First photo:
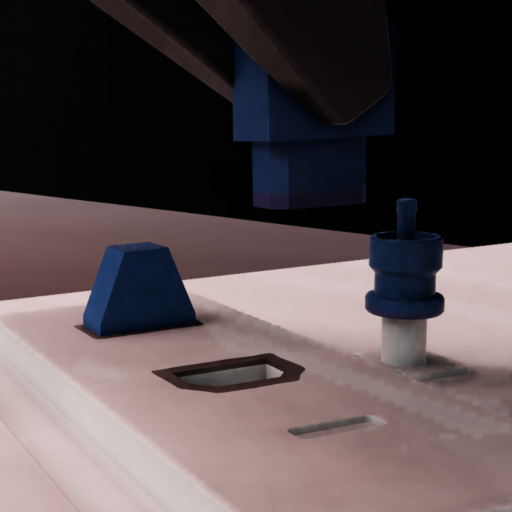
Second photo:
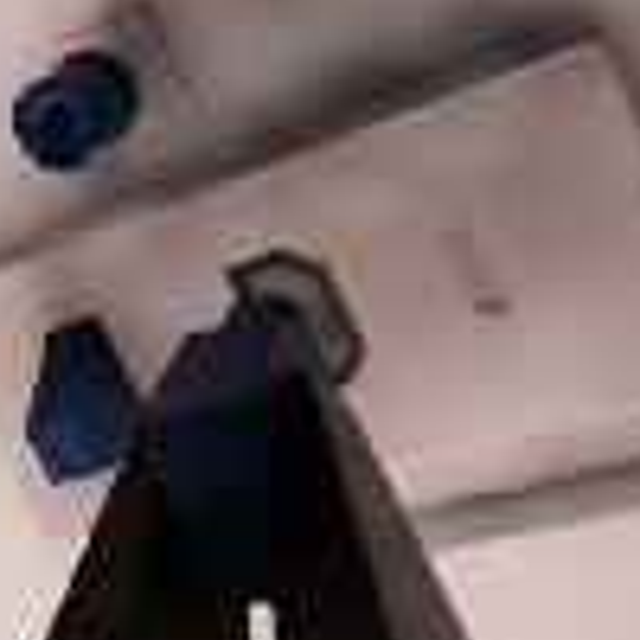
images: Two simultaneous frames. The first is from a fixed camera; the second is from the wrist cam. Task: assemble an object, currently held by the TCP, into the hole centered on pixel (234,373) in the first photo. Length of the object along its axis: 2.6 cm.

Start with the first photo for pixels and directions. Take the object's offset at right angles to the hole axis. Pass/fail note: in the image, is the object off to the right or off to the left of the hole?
Off to the right
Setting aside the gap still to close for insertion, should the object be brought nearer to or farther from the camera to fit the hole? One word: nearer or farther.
farther
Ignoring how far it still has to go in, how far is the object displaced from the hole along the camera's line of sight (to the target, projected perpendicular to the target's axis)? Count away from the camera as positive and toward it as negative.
-2 mm
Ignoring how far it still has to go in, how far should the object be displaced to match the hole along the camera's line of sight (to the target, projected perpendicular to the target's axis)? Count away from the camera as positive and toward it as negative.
+2 mm
